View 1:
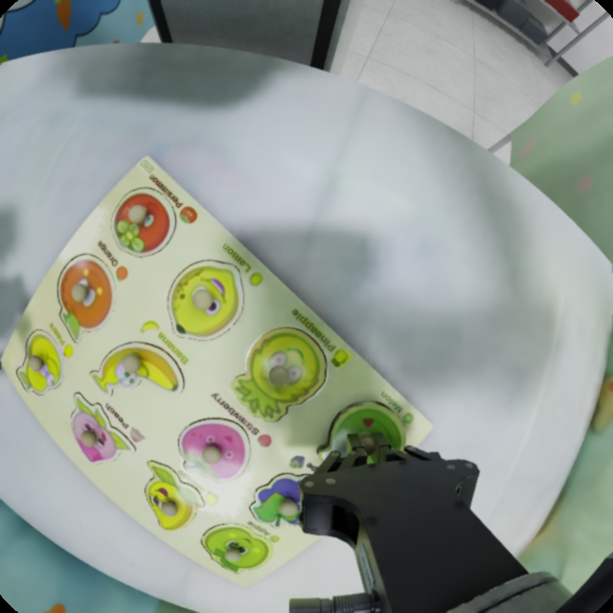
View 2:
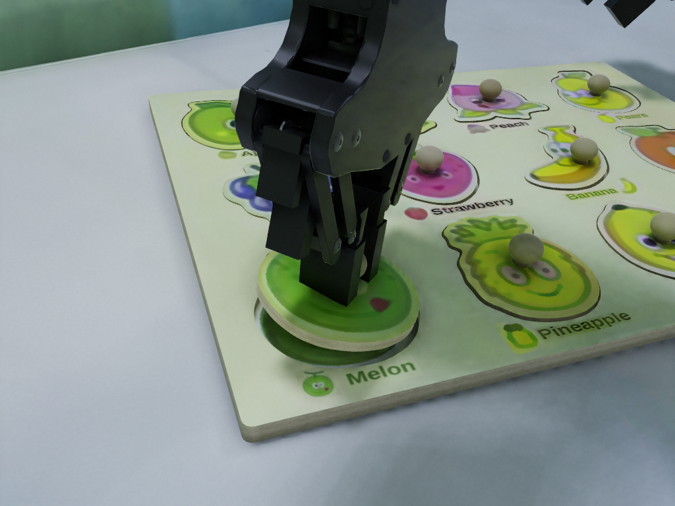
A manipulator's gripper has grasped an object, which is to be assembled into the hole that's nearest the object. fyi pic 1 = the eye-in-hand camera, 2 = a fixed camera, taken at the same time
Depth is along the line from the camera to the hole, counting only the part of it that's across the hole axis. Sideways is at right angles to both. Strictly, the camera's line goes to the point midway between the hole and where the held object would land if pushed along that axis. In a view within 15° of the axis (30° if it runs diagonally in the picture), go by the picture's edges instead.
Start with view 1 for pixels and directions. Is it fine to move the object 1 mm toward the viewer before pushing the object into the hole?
Not yet. Swing the object's rear end 10 degrees away from the viewer, pivoting on its leading end. Then make that move, and guide it straight in.
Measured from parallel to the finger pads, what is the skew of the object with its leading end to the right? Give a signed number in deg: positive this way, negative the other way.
0
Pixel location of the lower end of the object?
[362, 447]
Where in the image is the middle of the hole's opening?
[359, 442]
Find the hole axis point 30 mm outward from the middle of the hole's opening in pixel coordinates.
[373, 461]
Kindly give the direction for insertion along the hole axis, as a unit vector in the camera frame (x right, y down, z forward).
[-0.12, 0.03, 0.99]
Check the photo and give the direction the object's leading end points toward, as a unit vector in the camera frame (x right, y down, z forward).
[-0.03, 0.19, 0.98]
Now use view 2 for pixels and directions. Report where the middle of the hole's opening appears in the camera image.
[331, 297]
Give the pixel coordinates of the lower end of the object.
[330, 281]
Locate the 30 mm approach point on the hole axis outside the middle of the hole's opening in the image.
[337, 225]
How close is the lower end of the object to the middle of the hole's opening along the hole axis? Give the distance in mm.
7 mm
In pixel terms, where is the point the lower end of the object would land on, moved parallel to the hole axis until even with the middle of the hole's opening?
[329, 296]
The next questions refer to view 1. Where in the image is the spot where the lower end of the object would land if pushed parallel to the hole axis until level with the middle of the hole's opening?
[359, 443]
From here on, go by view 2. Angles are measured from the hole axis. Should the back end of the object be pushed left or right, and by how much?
Left, 10°
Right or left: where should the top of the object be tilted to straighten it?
left
